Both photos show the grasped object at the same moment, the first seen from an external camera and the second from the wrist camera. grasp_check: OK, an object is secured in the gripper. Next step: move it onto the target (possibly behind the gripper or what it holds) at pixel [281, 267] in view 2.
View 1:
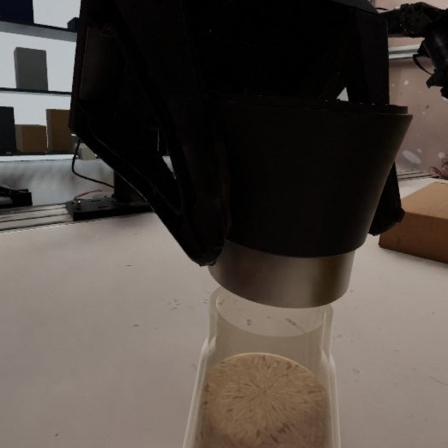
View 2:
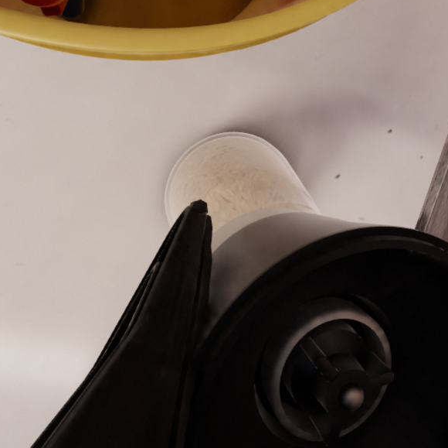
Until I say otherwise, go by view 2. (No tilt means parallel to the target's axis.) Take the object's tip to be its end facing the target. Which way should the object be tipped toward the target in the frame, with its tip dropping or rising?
rising

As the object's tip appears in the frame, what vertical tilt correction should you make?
Tip tilted up
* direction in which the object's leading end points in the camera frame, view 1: [-0.07, 0.96, 0.26]
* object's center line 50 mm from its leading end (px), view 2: x=355, y=403
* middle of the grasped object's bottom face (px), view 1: x=276, y=267
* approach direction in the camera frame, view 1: [-0.03, 0.98, 0.19]
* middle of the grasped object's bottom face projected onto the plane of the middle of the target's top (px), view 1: x=274, y=294
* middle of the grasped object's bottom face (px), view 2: x=268, y=291

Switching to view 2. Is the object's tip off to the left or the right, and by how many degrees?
The left, 2.3°

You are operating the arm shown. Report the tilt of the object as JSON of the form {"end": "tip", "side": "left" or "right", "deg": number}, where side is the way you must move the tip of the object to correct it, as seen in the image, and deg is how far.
{"end": "tip", "side": "right", "deg": 2.3}
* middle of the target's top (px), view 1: x=270, y=304
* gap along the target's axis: 9.9 mm
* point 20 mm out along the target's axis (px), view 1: x=273, y=245
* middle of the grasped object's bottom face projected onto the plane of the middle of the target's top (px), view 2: x=260, y=276
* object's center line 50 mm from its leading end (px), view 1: x=295, y=117

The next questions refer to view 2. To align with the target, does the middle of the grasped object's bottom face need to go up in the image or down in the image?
up

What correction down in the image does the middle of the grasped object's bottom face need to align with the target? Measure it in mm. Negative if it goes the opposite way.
-1.8
